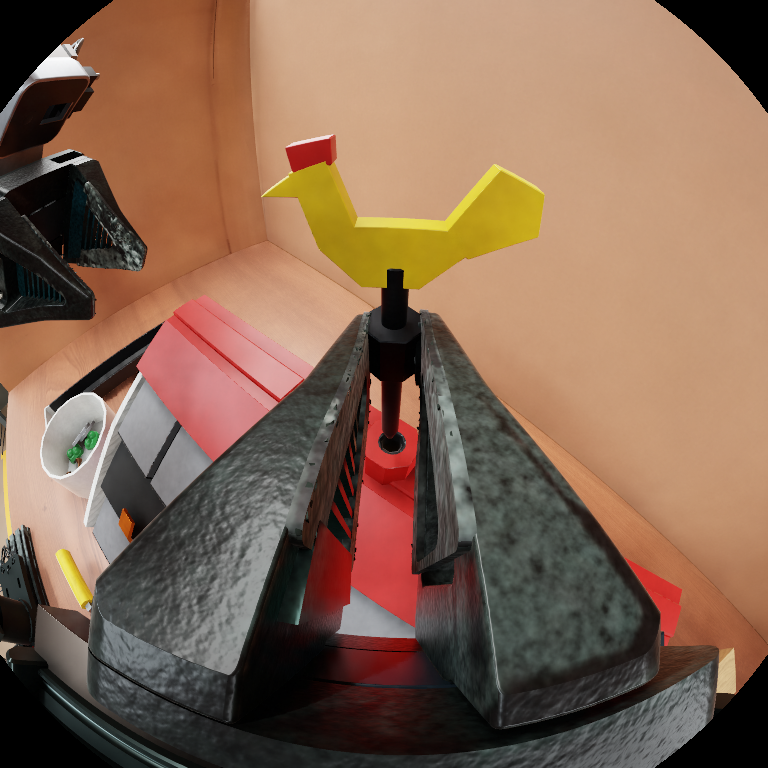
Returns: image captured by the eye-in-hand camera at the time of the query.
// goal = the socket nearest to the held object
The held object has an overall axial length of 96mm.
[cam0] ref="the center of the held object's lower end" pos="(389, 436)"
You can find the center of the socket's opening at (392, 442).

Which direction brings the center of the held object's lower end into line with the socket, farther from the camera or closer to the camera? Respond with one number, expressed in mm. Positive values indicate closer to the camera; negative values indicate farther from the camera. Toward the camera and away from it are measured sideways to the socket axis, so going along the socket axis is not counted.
-2.1

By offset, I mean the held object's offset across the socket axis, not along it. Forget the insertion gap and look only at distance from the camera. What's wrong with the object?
Too close to the camera.

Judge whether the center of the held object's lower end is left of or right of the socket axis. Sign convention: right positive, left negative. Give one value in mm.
-1.3

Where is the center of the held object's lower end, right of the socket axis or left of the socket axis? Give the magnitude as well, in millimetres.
1.3 mm left

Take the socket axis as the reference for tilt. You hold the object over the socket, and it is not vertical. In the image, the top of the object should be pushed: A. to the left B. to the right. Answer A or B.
B

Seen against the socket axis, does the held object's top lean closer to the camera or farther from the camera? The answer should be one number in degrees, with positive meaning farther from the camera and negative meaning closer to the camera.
-1

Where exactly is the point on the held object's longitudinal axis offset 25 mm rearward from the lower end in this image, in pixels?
(391, 395)

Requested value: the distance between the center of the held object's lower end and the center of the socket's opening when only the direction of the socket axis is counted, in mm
8.0

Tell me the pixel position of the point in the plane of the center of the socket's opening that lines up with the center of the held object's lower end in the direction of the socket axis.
(388, 446)
